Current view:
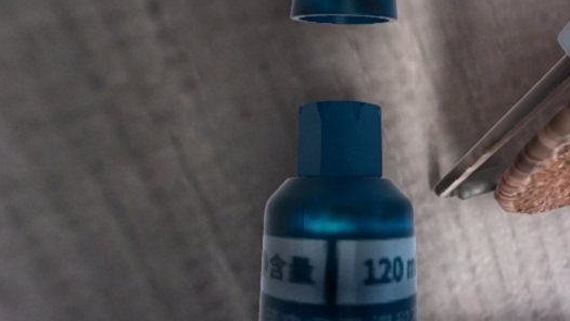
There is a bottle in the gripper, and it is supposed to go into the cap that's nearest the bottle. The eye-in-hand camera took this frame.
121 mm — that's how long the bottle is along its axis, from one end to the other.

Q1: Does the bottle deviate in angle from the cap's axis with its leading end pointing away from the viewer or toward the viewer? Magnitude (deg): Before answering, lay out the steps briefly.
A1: If it were straight, the bottle would be seen about 97° from end-on
It's seen about 78° from end-on
Its tail end leans 97 - 78 = 19° toward the viewer, so its leading end points away from the viewer
Answer: away, 19 degrees

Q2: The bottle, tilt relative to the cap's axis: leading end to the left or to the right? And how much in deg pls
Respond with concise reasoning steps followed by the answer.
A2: Leading end at (340, 109)
50 mm back along its center line: (338, 297)
If it were straight, that would be at (336, 275)
The difference has a component of 2.5 px to the right
At about 3.56 px/mm, that's 2.5 / 3.56 = 0.7 mm
Its tail end leans asin(0.7 / 50) = 1° that way, so its leading end points to the left
Answer: left, 1 degree
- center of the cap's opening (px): (344, 20)
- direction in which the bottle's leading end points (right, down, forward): [0.01, -0.97, 0.25]
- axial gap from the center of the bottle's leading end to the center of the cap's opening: 25.9 mm
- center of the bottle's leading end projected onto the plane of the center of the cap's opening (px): (342, 20)
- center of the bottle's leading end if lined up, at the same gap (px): (341, 109)
